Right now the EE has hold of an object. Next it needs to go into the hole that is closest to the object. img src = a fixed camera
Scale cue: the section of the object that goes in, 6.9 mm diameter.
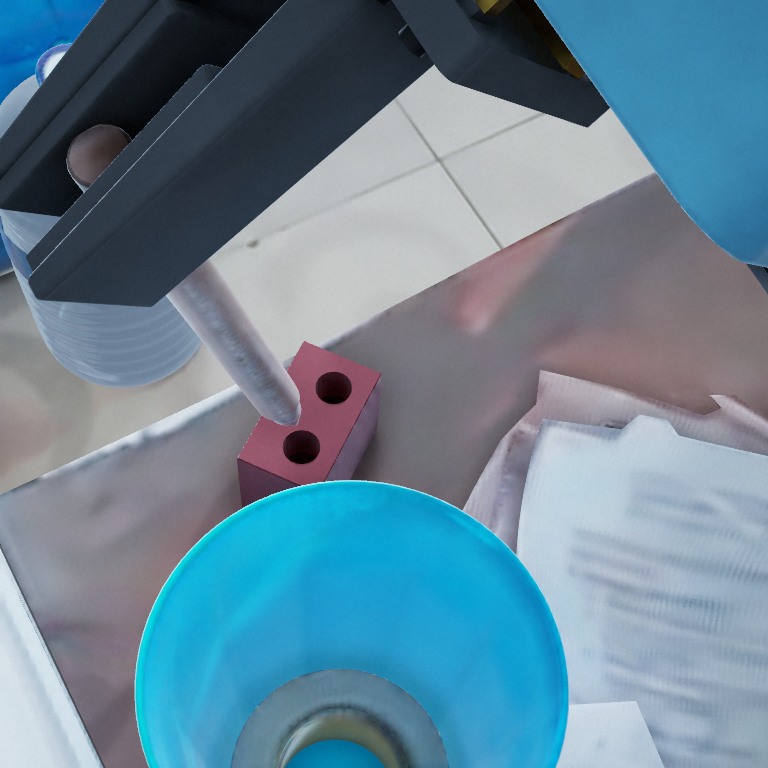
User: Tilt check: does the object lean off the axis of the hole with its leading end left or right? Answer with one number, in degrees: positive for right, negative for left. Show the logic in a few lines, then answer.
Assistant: Leading end at (295, 424)
50 mm back along its center line: (246, 357)
If it were straight, that would be at (292, 310)
The difference has a component of 46.8 px left
At about 5.07 px/mm, that's 46.8 / 5.07 = 9.2 mm
Its tail end leans asin(9.2 / 50) = 11° that way, so its leading end points right
Answer: 11
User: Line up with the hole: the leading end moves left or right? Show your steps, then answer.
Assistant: Leading end at (295, 424), hole at (301, 447)
Gap along the axis ≈ 8.9 mm
Pushed straight in, it lands at (296, 441)
Its miss has a component of 4.9 px left
Scale that way ≈ 4.29 px/mm
Offset = 4.9 / 4.29 = 1.1 mm
Answer: Right
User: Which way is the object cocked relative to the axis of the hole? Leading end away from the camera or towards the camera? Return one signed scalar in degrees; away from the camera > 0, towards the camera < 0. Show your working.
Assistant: Leading end at (295, 424)
50 mm back along its center line: (246, 357)
If it were straight, that would be at (292, 310)
The difference has a component of 41.3 px towards the camera
At about 4.36 px/mm, that's 41.3 / 4.36 = 9.5 mm
Its tail end leans asin(9.5 / 50) = 11° that way, so its leading end points away from the camera
Answer: 11
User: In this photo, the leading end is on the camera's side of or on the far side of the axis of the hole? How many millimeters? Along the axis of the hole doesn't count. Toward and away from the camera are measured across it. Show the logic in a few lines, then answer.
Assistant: Leading end at (295, 424), hole at (301, 447)
Gap along the axis ≈ 8.9 mm
Pushed straight in, it lands at (296, 441)
Its miss has a component of 5.7 px away from the camera
Scale that way ≈ 3.85 px/mm
Offset = 5.7 / 3.85 = 1.5 mm
Answer: Far side, 1.5 mm
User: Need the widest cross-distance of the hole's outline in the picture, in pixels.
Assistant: 38 px
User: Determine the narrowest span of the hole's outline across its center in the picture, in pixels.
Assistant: 34 px
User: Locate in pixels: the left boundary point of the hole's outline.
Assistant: (282, 447)
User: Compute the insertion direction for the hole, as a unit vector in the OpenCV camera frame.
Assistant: [-0.04, 0.48, 0.88]
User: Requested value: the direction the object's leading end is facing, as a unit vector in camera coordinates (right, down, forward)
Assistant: [0.14, 0.29, 0.95]
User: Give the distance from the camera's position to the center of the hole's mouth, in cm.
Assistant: 34.6 cm
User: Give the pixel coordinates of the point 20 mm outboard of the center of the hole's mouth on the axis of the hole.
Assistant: (300, 407)
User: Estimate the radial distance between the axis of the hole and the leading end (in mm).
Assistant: 1.9 mm
